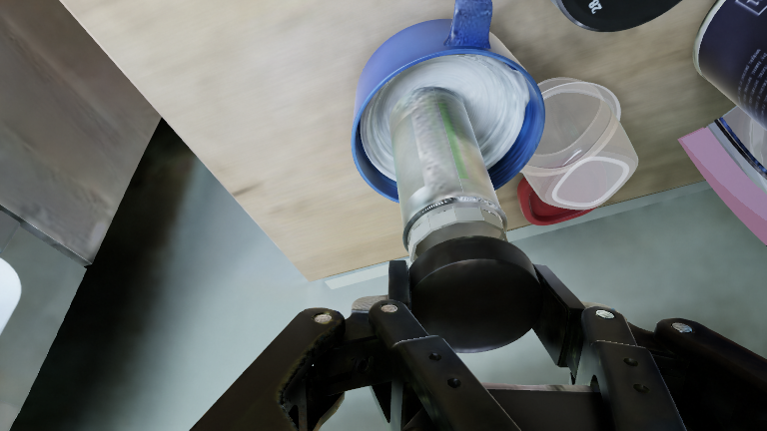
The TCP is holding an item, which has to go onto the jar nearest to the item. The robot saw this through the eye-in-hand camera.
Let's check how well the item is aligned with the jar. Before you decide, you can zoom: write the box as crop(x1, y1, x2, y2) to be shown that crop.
crop(310, 140, 550, 380)
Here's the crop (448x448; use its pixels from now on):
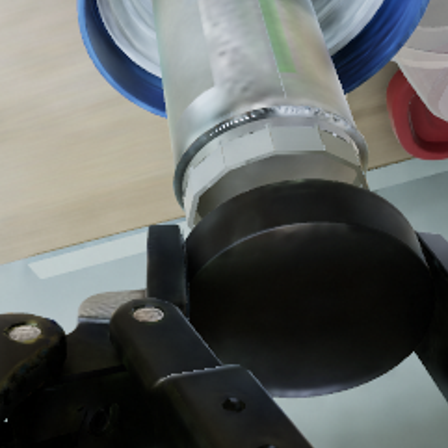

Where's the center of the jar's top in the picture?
(277, 209)

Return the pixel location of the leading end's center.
(295, 274)

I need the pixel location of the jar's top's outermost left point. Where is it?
(189, 230)

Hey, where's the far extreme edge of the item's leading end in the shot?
(314, 351)

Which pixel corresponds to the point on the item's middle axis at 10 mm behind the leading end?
(304, 311)

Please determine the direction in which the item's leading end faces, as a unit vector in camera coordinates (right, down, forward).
[0.01, -0.58, 0.82]

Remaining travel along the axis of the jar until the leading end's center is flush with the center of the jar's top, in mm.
25.4 mm

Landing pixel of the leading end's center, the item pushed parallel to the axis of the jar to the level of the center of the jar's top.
(271, 178)

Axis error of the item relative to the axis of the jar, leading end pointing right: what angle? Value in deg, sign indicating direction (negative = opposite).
1

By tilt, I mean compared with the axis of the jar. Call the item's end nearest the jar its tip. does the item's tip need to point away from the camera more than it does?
no

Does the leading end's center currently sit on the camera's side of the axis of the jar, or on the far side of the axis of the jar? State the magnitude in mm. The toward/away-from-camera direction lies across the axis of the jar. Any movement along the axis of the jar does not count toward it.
12.3 mm to the camera's side

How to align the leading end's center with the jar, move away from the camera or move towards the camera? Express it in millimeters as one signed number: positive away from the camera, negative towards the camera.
12.3
